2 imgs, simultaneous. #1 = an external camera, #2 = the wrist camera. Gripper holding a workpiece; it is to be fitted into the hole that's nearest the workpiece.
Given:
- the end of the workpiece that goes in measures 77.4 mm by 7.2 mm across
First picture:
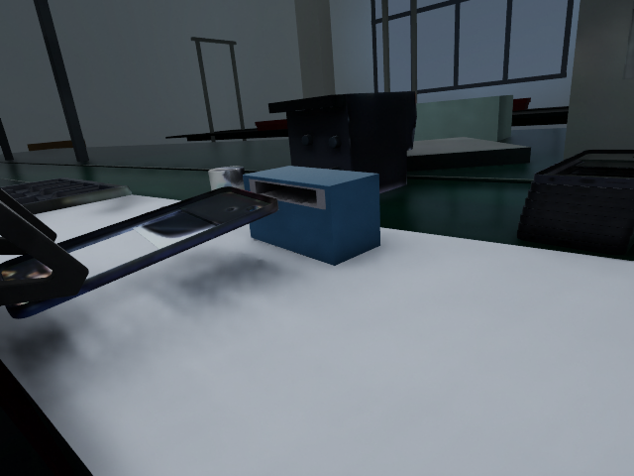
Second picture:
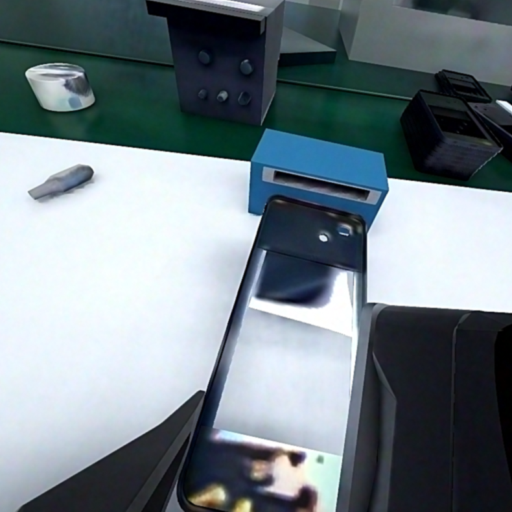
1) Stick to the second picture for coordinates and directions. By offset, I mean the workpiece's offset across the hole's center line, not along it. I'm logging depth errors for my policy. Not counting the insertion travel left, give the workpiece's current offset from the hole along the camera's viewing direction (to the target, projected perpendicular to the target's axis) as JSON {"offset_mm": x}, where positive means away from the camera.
{"offset_mm": -3.0}
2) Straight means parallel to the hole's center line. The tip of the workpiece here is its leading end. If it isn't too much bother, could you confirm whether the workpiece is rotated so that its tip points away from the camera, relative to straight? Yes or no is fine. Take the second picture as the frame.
No
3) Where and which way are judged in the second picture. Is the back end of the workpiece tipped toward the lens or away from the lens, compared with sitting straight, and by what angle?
Away from the lens, 6°
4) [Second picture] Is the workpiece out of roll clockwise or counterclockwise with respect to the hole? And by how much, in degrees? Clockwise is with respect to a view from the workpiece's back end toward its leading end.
clockwise, 3°
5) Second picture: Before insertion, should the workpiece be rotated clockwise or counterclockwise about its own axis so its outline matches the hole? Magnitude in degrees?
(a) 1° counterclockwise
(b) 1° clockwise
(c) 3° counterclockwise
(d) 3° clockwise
c
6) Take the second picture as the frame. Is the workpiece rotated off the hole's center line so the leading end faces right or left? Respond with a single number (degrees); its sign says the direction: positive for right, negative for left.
1
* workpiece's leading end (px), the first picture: (253,196)
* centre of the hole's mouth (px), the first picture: (283,192)
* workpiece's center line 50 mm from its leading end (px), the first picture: (195,217)
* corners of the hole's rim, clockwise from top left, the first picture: (254,181), (316,190), (317,206), (256,194)
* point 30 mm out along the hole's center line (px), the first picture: (253,200)
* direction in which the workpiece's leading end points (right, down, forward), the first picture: [0.73, -0.37, 0.58]
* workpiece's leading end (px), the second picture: (317,206)
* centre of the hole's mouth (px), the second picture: (320,186)
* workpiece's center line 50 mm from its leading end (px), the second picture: (309,263)
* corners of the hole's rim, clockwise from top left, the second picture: (274,170), (370,190), (365,201), (272,181)
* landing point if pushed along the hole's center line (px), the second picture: (320,183)
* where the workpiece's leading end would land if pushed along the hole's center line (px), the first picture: (282,189)
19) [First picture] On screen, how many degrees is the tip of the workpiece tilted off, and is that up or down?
6°, up
